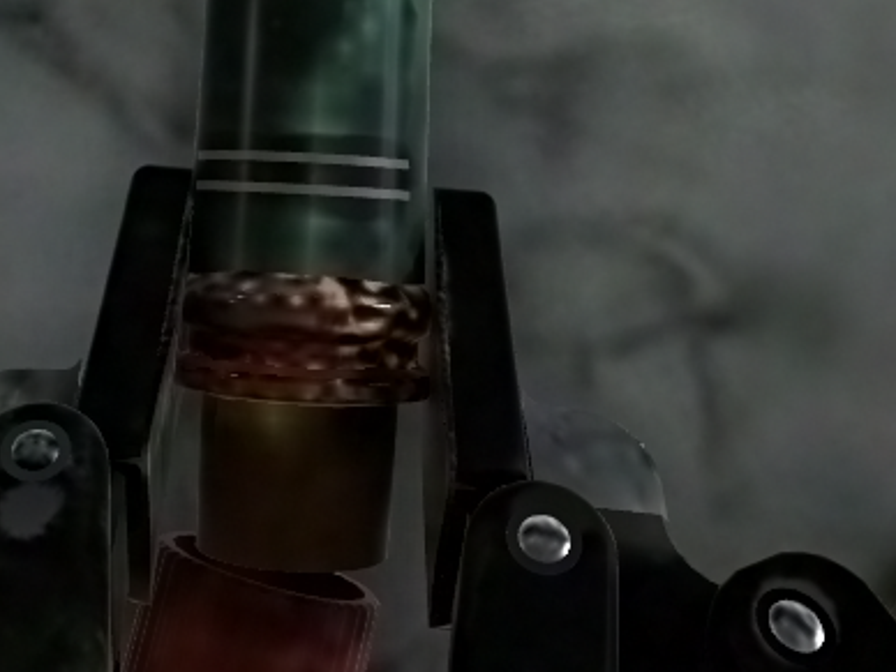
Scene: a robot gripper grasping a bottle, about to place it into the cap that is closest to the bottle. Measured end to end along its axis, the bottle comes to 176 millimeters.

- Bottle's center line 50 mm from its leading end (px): (316, 44)
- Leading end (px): (291, 551)
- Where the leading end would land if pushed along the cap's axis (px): (284, 581)
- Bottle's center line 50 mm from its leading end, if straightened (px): (408, 61)
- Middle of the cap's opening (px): (268, 567)

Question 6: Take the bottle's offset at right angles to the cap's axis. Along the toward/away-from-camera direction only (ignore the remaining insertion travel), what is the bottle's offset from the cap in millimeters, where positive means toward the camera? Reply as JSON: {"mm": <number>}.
{"mm": 5}

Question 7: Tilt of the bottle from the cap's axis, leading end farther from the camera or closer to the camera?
Farther

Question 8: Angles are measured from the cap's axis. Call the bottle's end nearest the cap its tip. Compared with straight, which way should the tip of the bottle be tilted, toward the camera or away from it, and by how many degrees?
Toward the camera, 3°
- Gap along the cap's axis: 0.003 m
